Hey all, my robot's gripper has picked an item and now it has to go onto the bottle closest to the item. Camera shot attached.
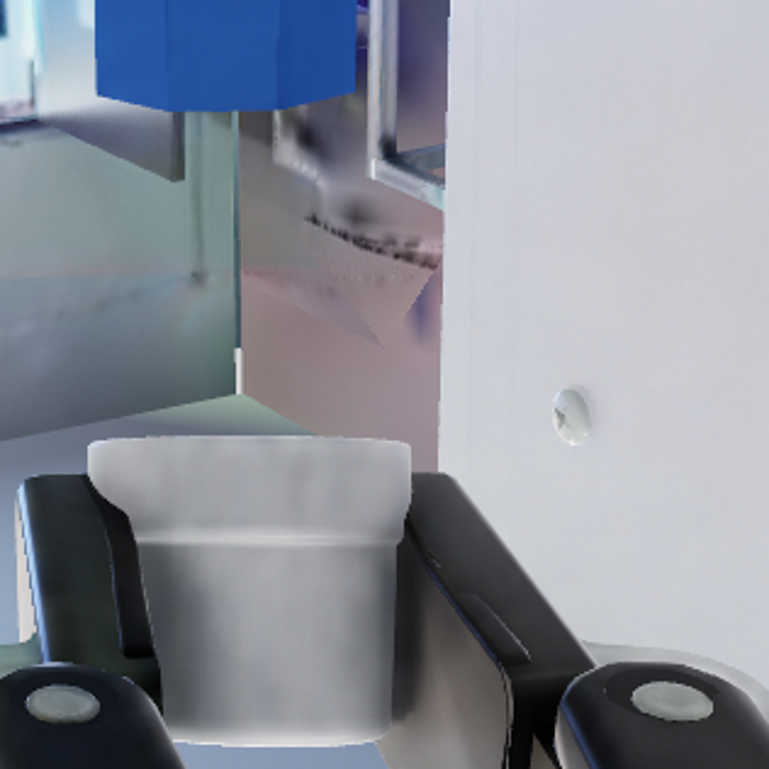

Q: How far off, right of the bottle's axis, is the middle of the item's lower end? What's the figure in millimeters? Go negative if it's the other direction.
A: +1.5

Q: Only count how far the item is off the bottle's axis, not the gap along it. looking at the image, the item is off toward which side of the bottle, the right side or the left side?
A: the right side

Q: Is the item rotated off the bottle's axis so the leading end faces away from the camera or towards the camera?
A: Away

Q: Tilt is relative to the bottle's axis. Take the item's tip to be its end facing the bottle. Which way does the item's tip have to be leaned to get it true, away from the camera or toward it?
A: Toward

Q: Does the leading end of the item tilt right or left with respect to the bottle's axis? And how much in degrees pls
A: 0°
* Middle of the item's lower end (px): (246, 443)
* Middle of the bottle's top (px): (225, 83)
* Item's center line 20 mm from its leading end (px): (250, 696)
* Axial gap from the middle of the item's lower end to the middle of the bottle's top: 29.8 mm
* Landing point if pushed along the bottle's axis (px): (245, 80)
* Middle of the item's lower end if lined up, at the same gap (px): (227, 448)
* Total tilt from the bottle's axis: 25°
